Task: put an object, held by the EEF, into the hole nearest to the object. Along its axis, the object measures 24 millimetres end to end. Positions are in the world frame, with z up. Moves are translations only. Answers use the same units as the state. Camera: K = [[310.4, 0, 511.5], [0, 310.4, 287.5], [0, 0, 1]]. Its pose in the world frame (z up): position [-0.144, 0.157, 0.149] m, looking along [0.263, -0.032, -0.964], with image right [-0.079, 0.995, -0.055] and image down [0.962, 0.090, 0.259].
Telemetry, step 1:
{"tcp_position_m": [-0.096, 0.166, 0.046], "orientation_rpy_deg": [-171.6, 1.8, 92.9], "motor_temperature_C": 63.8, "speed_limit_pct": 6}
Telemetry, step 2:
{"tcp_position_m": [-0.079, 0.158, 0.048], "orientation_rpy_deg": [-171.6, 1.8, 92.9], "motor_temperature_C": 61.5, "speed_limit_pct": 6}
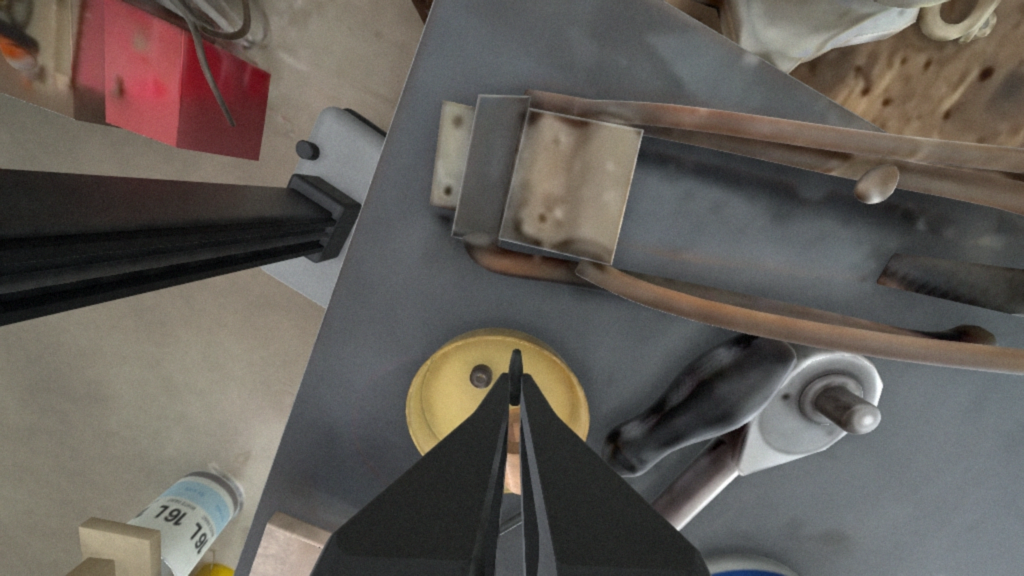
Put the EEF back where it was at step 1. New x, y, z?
[-0.096, 0.166, 0.046]
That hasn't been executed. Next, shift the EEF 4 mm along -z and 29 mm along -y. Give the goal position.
[-0.079, 0.129, 0.044]
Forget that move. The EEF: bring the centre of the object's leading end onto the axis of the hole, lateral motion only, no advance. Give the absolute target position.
[-0.078, 0.157, 0.051]
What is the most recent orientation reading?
[-171.6, 1.8, 92.9]
